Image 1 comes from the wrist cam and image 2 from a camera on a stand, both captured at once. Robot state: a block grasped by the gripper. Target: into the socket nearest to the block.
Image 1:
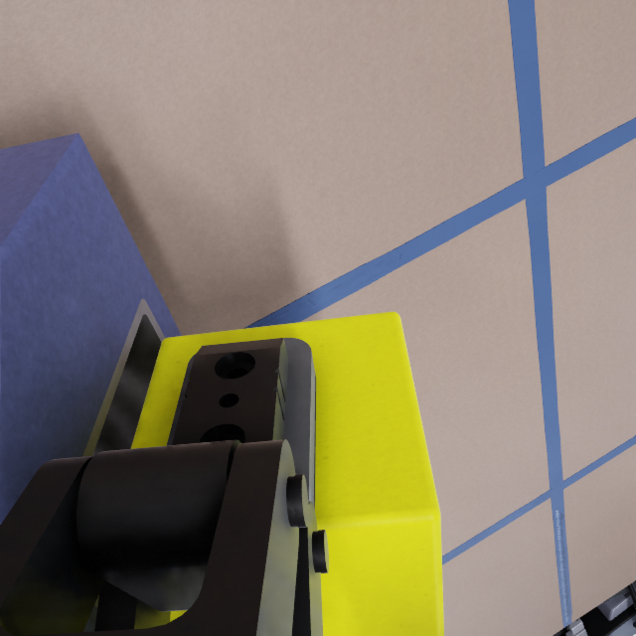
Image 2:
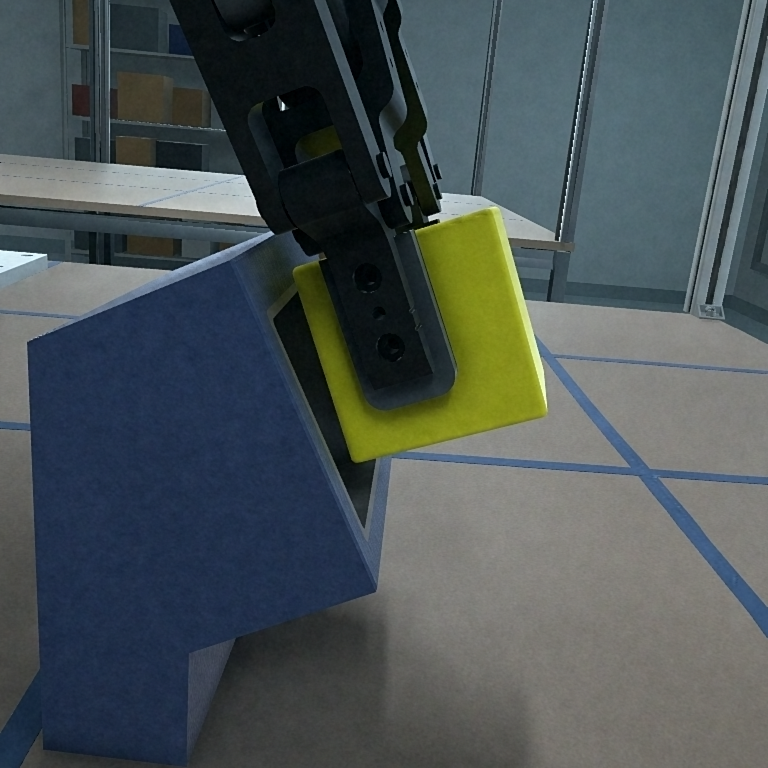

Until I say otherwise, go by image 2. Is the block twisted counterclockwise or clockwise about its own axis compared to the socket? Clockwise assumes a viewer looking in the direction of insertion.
clockwise
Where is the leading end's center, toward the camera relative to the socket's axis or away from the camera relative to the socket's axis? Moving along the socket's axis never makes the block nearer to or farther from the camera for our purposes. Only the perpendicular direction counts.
away
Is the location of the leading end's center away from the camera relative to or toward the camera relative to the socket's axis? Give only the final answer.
away
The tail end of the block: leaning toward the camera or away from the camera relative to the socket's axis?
toward
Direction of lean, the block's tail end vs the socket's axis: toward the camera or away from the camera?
toward
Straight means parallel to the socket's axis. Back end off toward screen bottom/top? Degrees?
Toward screen bottom, 5.0°
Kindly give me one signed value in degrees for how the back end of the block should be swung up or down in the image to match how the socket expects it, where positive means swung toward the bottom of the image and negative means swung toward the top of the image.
-5.0°
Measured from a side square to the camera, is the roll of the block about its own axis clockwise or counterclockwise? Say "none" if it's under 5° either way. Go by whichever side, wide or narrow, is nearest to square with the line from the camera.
counterclockwise
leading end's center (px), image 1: [171, 510]
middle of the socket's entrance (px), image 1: [164, 491]
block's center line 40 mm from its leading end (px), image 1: [374, 490]
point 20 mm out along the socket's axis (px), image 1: [253, 482]
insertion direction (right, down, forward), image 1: [-0.97, 0.14, 0.18]
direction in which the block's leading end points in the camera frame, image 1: [-0.99, 0.12, 0.06]
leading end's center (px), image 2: [343, 351]
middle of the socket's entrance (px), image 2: [332, 395]
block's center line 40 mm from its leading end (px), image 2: [487, 311]
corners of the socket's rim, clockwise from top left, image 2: [306, 281], [377, 450], [364, 531], [272, 319]
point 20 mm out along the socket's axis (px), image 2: [402, 369]
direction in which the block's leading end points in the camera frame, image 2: [-0.94, 0.25, 0.22]
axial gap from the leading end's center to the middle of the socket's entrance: 6.1 mm
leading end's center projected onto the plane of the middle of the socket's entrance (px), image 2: [322, 359]
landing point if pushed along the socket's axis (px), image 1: [143, 513]
